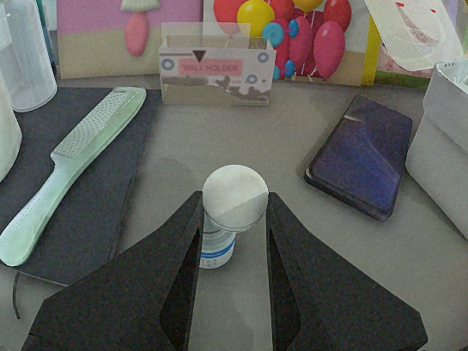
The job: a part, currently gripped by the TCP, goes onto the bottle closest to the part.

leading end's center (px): [234, 201]
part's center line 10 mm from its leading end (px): [235, 196]
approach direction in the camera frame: [-0.04, 0.79, 0.61]
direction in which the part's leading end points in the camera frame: [-0.01, 0.52, 0.85]
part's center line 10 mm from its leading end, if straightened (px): [235, 188]
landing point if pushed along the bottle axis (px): [232, 218]

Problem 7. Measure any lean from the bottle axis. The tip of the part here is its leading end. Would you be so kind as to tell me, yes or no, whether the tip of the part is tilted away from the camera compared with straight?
Yes

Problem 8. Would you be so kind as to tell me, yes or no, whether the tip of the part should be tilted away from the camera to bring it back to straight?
No

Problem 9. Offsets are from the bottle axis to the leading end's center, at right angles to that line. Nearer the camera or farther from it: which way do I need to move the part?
Farther from it.

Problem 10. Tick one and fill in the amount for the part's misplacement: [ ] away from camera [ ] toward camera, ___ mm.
Toward camera, 1.5 mm

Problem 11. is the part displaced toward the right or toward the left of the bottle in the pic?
toward the right

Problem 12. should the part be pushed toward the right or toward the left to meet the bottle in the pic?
toward the left
